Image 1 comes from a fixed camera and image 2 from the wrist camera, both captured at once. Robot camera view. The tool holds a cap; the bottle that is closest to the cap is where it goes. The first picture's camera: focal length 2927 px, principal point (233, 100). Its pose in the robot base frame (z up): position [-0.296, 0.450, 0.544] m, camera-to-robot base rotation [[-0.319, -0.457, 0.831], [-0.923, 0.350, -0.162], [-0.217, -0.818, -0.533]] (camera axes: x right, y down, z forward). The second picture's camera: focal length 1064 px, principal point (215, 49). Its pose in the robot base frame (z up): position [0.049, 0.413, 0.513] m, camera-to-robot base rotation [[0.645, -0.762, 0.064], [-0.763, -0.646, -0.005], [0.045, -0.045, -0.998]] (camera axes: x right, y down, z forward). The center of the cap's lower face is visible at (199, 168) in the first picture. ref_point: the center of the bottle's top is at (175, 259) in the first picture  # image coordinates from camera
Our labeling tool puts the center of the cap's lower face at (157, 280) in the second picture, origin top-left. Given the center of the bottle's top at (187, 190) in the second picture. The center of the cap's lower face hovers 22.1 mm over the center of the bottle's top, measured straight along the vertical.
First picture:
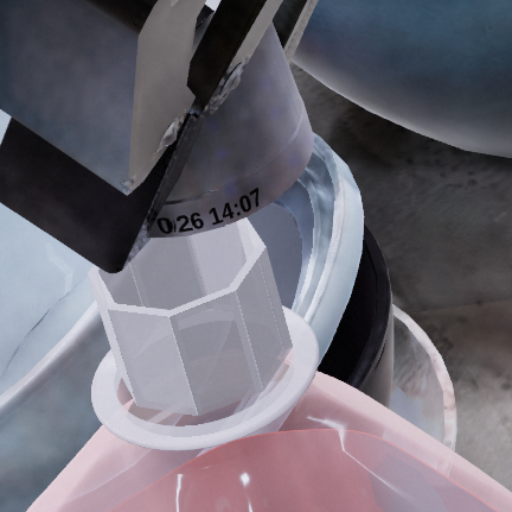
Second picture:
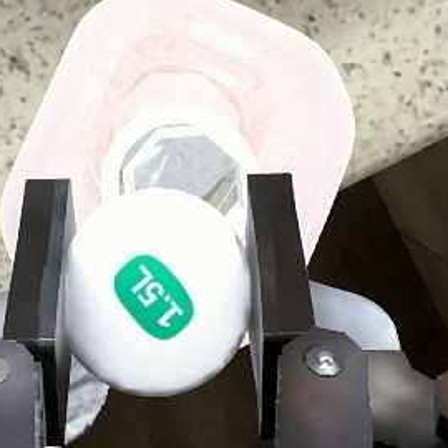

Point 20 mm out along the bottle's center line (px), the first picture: (142, 144)
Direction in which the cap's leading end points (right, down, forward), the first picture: [0.25, 0.82, 0.52]
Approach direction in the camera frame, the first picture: [0.22, 0.82, 0.53]
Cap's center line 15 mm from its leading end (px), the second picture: (155, 293)
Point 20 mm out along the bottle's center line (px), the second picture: (189, 201)
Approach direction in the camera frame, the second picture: [-0.04, 0.05, 1.00]
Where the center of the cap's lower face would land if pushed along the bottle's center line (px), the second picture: (158, 260)
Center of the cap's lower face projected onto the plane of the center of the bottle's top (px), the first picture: (235, 298)

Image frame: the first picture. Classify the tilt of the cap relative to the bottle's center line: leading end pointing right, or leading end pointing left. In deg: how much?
2 deg right

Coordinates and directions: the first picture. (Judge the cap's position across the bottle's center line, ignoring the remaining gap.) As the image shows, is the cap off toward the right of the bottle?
Yes

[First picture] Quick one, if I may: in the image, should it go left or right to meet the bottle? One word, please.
left

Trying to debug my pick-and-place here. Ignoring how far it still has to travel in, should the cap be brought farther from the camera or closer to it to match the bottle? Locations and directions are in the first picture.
Farther

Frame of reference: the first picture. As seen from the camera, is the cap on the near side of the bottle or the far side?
near

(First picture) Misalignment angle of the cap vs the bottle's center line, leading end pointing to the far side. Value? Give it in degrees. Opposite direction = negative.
-1
